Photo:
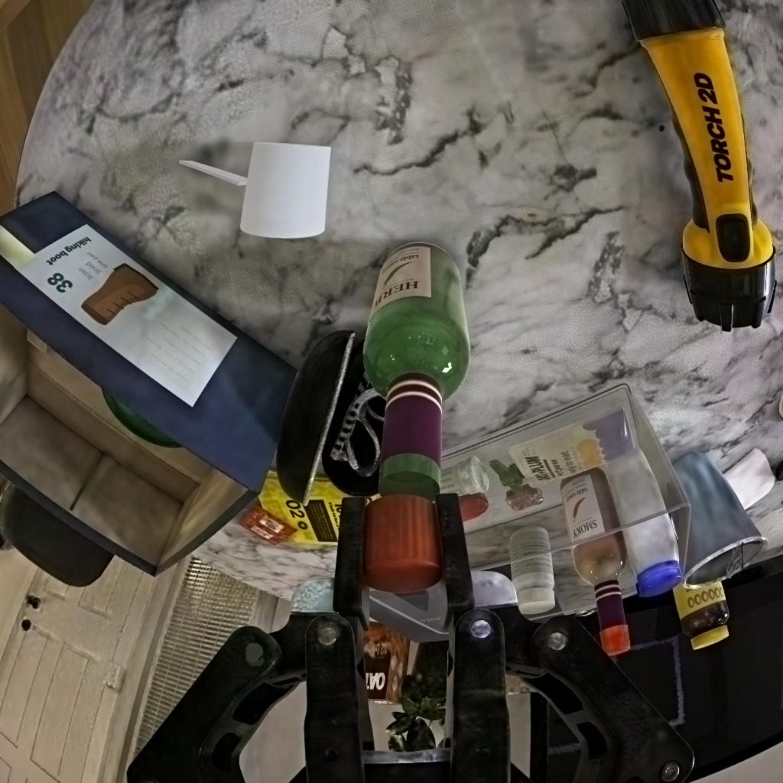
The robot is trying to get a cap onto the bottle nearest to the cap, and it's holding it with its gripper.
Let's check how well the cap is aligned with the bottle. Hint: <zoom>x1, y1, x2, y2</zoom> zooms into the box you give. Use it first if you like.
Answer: <zoom>310, 420, 500, 610</zoom>
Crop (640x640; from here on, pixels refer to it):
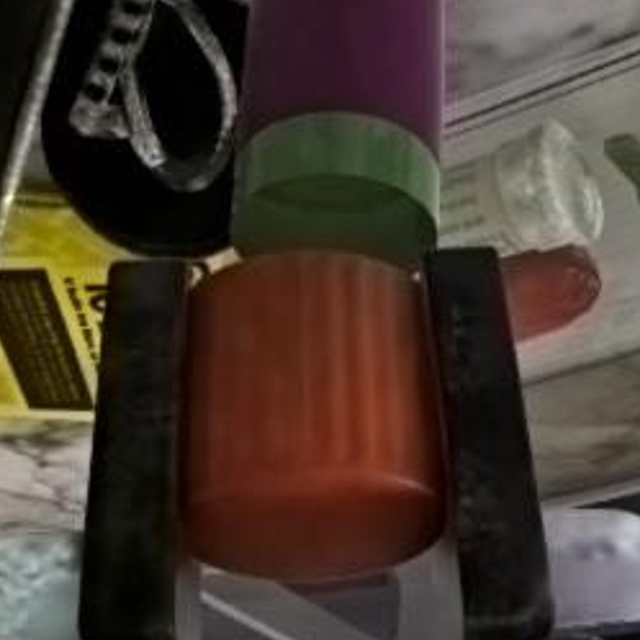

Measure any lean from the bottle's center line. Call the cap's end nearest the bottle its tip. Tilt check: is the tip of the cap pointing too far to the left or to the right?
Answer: left

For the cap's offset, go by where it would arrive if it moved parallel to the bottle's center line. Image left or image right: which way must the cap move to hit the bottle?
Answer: Image right

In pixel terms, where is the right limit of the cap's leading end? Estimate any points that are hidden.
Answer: x=433, y=319

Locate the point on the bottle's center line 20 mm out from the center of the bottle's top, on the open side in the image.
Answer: x=321, y=417

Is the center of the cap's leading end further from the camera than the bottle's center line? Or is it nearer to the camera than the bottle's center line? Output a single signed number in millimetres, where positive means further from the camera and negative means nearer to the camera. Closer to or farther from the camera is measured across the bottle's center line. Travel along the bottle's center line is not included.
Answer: -1

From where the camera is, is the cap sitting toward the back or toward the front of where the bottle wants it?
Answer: front

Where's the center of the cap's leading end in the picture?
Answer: x=304, y=321

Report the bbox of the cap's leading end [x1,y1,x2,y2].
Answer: [174, 247, 433, 384]

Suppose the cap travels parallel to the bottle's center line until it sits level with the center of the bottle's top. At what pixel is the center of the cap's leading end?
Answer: x=311, y=228

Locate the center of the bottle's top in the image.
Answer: x=333, y=238

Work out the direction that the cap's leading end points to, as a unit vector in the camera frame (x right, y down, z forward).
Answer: [-0.01, -0.65, 0.76]

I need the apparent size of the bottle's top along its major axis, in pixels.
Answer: 210 px

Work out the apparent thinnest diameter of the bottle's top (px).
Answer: 120 px

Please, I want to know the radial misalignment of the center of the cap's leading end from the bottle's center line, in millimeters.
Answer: 3 mm

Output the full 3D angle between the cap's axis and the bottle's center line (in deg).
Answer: 5°
